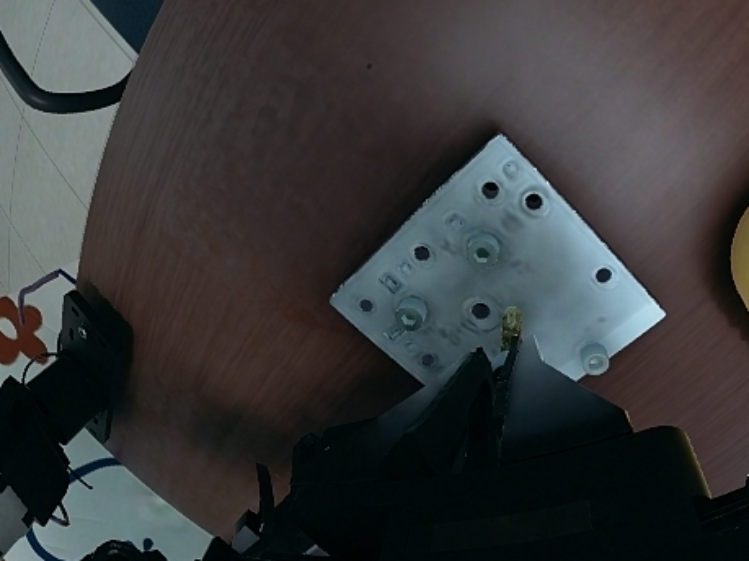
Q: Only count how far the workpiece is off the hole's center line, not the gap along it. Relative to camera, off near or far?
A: Near
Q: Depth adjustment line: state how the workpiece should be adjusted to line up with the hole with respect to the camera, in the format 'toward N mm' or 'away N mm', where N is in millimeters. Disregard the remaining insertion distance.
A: away 6 mm
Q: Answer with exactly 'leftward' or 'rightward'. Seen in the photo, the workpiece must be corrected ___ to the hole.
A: leftward
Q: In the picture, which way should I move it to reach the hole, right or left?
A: left
